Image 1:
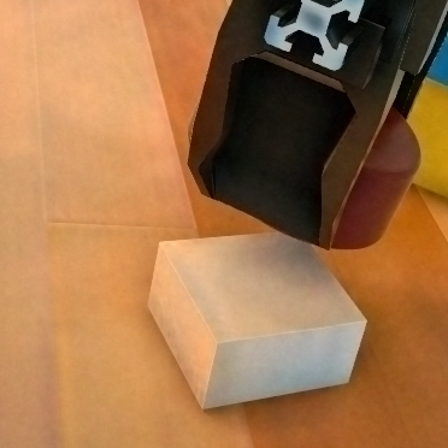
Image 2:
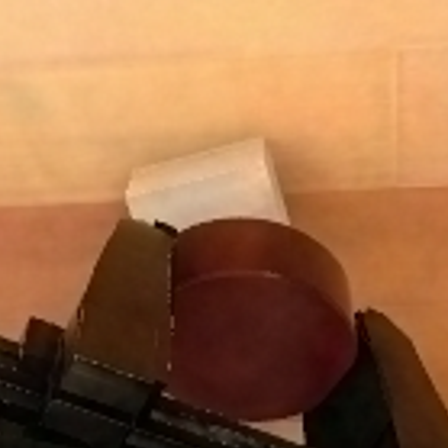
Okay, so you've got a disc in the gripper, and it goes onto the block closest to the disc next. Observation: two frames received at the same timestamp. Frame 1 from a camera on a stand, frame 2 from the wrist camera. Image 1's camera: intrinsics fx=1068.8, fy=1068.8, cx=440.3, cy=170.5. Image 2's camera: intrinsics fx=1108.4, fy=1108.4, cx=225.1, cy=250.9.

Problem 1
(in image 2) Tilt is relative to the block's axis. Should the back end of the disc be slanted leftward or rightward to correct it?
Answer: It should be slanted rightward.

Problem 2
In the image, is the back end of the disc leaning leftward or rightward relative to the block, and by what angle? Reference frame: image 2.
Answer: Leftward, 2°

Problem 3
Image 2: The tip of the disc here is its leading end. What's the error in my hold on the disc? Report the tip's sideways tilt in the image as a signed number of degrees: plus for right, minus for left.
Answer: 2°

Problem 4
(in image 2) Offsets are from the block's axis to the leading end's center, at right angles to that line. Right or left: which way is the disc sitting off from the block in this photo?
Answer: right

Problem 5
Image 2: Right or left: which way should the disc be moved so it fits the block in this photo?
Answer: left

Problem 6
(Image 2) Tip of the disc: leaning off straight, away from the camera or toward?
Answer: Toward

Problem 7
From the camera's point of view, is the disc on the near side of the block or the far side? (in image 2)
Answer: The far side.

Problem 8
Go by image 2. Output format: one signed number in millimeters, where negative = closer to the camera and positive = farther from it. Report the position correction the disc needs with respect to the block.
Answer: -1.6
